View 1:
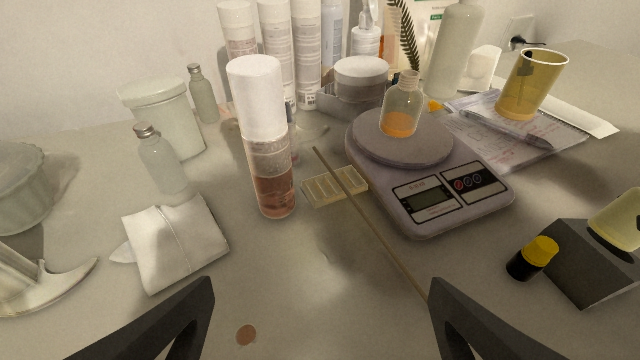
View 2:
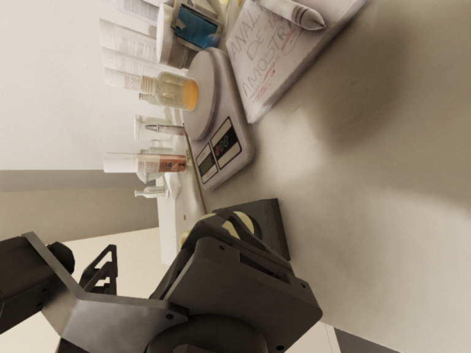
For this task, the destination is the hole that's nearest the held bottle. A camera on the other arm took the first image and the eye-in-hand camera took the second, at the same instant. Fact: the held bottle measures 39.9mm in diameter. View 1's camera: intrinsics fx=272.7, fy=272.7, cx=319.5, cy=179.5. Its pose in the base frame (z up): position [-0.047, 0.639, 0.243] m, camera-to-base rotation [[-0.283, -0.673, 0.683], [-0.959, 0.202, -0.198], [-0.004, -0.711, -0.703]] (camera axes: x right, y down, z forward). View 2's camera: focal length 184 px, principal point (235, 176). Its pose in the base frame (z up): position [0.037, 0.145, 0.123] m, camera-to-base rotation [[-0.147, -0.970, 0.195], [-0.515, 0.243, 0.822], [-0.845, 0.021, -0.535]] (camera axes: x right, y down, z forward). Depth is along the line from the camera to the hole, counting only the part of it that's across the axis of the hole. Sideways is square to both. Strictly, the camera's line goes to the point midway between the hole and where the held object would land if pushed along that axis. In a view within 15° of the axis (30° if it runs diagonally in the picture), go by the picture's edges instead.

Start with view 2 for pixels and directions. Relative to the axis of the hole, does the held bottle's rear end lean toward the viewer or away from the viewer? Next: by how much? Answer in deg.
Toward, 0.7°
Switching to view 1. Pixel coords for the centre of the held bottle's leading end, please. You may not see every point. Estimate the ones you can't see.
(607, 236)
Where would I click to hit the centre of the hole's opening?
(609, 244)
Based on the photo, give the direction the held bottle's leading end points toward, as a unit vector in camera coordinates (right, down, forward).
[-0.38, 0.75, 0.55]
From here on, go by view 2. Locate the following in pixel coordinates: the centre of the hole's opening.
(244, 234)
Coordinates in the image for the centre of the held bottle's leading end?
(238, 229)
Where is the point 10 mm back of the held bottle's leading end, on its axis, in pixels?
(233, 231)
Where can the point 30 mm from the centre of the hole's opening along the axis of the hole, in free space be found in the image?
(227, 240)
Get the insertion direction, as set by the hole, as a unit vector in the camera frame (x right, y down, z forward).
[0.57, 0.08, 0.82]
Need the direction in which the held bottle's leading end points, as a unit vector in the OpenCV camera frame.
[0.57, 0.10, 0.82]
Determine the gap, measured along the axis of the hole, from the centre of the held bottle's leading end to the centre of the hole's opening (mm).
5.2 mm
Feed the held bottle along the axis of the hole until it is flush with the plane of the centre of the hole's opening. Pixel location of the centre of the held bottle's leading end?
(241, 229)
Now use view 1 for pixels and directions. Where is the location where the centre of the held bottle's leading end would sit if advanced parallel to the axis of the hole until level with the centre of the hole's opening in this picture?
(602, 239)
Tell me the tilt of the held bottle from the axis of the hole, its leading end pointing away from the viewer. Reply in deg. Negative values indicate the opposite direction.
-0.7
